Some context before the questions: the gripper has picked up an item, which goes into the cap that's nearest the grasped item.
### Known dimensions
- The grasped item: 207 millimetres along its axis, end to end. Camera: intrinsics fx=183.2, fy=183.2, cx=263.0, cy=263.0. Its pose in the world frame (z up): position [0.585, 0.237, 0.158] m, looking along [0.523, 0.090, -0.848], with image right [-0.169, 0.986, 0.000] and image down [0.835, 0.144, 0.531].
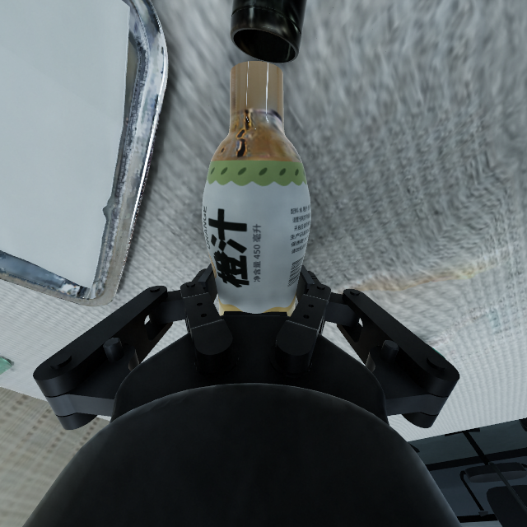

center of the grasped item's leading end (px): [256, 75]
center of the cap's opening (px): [264, 48]
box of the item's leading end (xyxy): [229, 60, 283, 86]
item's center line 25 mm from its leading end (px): [256, 136]
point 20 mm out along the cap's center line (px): [258, 104]
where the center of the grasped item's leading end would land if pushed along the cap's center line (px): [259, 49]
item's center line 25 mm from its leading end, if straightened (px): [250, 135]

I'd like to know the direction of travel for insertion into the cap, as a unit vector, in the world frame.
[-1.00, 0.00, 0.00]

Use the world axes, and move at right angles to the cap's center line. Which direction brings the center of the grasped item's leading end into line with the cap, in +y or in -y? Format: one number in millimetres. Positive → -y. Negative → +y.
-2

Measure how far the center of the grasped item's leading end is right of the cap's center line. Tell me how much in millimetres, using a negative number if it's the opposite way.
-2

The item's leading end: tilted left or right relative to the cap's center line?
left

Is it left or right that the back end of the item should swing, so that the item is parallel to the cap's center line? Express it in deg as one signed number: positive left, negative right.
9

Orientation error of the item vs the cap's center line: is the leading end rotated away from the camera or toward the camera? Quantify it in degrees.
away, 6 degrees

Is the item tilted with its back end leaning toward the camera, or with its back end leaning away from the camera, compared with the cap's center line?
toward

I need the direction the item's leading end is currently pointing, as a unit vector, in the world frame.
[-0.98, -0.16, -0.10]

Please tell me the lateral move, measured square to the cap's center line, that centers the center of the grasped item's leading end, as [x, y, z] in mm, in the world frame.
[0.0, 2.5, 2.5]

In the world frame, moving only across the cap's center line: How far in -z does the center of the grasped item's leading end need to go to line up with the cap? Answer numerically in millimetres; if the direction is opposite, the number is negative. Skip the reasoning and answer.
-3
